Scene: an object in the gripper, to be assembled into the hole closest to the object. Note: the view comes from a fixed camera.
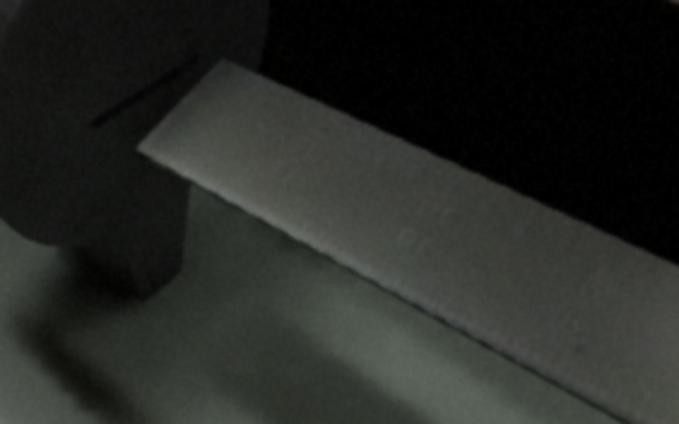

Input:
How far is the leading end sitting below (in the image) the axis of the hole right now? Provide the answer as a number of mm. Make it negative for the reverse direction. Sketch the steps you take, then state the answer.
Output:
Leading end at (179, 103), hole at (146, 91)
Gap along the axis ≈ 8.7 mm
Pushed straight in, it lands at (147, 81)
Its miss has a component of 8.2 px up in the image
Scale that way ≈ 5.27 px/mm
Offset = 8.2 / 5.27 = 1.6 mm
Answer: -1.6
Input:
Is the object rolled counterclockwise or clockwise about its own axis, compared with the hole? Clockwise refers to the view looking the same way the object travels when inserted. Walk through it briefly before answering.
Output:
Across its leading end, its midline runs from (134, 151) to (222, 59)
Matched to the hole, that would run from (131, 140) to (223, 69)
So it's rolled about 11° counterclockwise
Answer: counterclockwise
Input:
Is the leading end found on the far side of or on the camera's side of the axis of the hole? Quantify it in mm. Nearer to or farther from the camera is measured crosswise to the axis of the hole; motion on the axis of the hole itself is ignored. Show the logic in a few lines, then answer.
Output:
Leading end at (179, 103), hole at (146, 91)
Gap along the axis ≈ 8.7 mm
Pushed straight in, it lands at (147, 81)
Its miss has a component of 4.4 px towards the camera
Scale that way ≈ 3.18 px/mm
Offset = 4.4 / 3.18 = 1.4 mm
Answer: 1.4 mm to the camera's side
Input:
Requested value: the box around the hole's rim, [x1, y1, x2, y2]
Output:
[91, 55, 196, 130]
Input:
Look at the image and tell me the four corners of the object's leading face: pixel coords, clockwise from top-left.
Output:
(221, 57), (222, 61), (135, 153), (133, 149)
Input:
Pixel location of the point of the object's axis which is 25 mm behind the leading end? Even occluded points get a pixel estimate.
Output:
(288, 158)
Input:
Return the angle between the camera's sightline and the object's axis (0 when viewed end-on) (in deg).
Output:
56
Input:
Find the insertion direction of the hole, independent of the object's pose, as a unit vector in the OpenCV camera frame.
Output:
[-0.74, -0.56, 0.38]
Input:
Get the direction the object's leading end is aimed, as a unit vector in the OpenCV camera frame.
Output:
[-0.79, -0.46, 0.40]
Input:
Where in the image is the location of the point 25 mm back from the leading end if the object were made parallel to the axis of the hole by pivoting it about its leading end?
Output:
(281, 172)
